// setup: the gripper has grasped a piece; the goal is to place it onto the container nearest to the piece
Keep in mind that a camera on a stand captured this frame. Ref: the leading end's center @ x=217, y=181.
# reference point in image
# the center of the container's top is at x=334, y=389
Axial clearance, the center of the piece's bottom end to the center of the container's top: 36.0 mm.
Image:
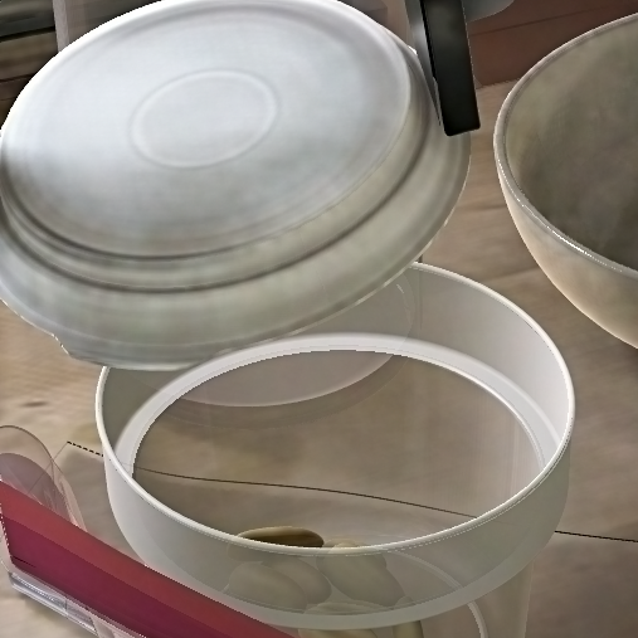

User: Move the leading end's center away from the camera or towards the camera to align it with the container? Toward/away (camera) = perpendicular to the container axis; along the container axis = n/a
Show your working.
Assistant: Leading end at x=217, y=181, container at x=334, y=389
Gap along the axis ≈ 36.0 mm
Pushed straight on, it lands at x=225, y=334
Its miss has a component of 59.2 px away from the camera
Scale that way ≈ 3.06 px/mm
Offset = 59.2 / 3.06 = 19.3 mm
So: towards

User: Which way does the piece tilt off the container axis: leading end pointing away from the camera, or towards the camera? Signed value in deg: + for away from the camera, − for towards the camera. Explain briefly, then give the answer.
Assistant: If it were straight, the piece would be seen about 58° from end-on
It's seen about 50° from end-on
Its tail end leans 58 - 50 = 8° towards the camera, so its leading end points away from the camera
So: 8

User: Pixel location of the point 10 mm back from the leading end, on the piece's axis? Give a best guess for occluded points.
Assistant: x=206, y=141

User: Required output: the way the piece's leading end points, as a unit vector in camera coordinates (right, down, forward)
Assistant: [0.16, 0.72, 0.68]

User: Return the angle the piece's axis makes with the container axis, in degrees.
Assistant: 13
